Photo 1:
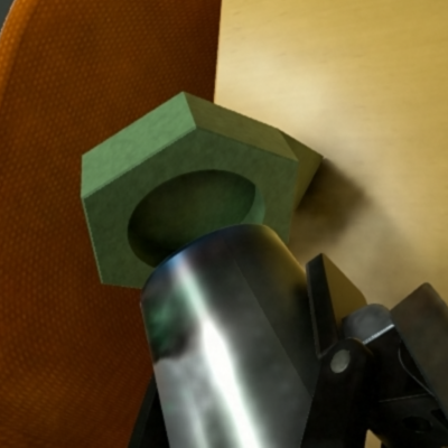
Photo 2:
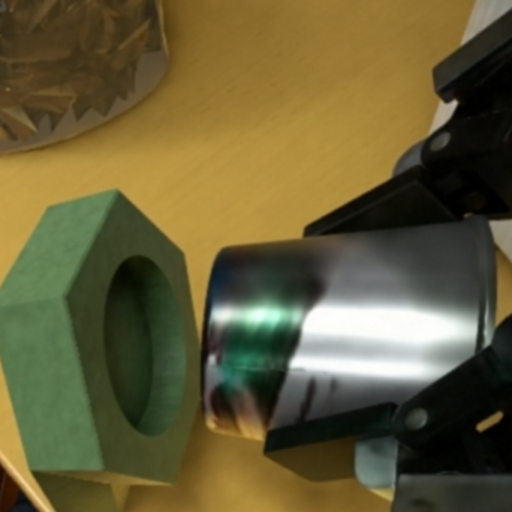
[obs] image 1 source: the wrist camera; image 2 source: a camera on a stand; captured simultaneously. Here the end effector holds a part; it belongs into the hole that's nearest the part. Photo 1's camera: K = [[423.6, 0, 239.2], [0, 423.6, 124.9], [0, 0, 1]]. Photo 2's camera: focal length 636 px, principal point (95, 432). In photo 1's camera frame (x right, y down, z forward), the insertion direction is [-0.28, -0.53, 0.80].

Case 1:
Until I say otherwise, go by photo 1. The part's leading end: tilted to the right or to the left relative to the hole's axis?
left
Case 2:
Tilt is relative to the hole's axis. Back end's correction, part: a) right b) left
b
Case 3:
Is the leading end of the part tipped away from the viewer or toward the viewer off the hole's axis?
toward
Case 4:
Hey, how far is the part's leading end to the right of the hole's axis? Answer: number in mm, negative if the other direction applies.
0
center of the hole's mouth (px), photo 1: (199, 224)
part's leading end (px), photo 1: (210, 267)
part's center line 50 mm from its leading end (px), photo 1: (278, 415)
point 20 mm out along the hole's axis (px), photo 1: (210, 264)
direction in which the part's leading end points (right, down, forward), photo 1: [-0.44, -0.65, 0.62]
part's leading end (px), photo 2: (213, 340)
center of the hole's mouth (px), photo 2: (149, 346)
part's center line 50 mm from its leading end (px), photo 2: (399, 348)
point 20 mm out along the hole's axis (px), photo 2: (209, 340)
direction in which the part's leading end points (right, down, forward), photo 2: [-0.95, -0.09, 0.30]
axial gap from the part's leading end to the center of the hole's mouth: 21 mm
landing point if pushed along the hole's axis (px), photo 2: (149, 347)
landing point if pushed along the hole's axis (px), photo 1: (198, 225)
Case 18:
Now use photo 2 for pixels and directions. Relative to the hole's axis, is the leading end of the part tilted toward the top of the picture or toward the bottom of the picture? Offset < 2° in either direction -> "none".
up
